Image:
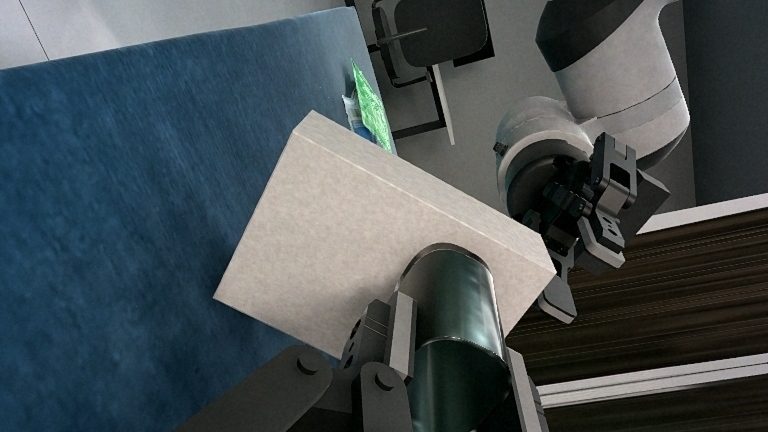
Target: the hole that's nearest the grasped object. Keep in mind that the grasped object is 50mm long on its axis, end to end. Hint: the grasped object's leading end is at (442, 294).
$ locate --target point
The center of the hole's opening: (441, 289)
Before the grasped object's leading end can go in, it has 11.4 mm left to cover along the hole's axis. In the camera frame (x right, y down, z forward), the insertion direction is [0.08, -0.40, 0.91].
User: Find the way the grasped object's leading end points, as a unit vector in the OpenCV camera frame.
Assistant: [0.09, -0.42, 0.90]
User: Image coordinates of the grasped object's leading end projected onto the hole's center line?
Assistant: (442, 305)
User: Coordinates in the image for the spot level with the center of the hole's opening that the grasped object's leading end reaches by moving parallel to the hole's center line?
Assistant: (442, 278)
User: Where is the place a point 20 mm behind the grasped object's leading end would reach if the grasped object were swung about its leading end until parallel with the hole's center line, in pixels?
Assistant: (443, 326)
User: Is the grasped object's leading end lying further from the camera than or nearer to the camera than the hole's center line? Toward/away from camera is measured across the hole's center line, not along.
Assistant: nearer
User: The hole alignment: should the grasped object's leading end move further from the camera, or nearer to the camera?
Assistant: further
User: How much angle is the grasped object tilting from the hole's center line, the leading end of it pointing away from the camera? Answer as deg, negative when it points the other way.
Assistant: -2
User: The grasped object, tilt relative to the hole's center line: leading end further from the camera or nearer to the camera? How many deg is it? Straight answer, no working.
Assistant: 2 deg nearer
